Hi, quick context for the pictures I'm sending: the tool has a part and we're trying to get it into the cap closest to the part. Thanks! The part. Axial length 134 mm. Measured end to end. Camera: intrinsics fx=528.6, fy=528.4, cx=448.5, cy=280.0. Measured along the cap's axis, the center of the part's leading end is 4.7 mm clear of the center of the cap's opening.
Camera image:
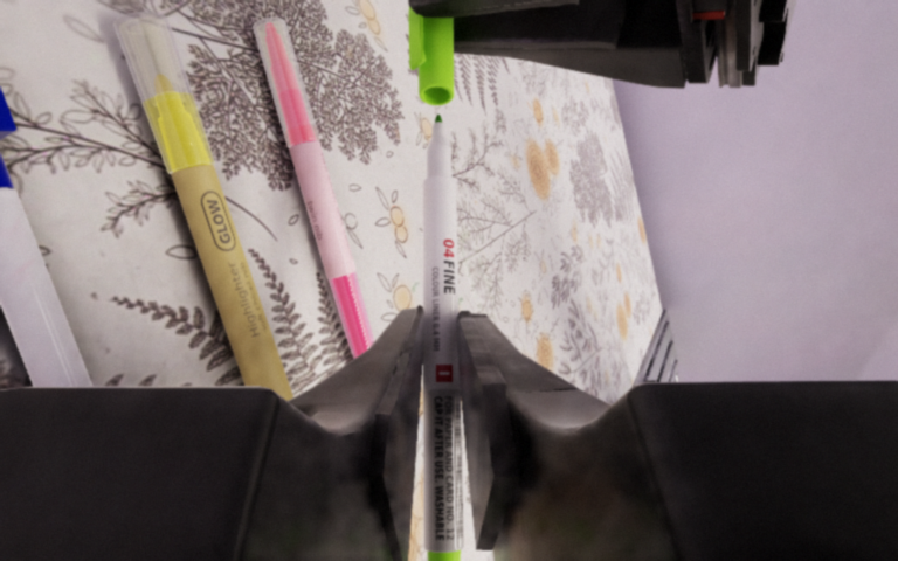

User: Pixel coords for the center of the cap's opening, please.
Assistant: (436, 95)
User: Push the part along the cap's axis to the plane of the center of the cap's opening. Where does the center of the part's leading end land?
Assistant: (438, 101)
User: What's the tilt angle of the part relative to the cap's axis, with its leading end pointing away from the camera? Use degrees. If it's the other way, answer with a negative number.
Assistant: 0
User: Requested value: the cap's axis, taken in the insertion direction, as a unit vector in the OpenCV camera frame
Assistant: [-0.02, -0.96, 0.26]
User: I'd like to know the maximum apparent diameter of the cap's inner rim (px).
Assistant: 27 px
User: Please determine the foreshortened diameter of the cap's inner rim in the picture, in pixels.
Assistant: 16 px
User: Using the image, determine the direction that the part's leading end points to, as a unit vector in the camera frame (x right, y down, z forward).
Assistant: [-0.02, -0.97, 0.26]
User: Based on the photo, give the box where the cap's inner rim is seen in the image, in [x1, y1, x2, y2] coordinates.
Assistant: [423, 87, 449, 103]
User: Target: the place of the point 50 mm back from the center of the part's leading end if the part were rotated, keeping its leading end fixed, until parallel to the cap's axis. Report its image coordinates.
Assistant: (440, 265)
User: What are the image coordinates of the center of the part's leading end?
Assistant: (438, 114)
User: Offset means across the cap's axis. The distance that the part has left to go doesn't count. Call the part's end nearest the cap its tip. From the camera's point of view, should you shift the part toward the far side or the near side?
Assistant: The near side
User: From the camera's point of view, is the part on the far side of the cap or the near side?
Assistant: The far side
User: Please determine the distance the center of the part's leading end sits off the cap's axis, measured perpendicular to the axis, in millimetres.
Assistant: 3.4 mm
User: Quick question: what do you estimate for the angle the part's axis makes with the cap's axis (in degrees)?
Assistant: 0°
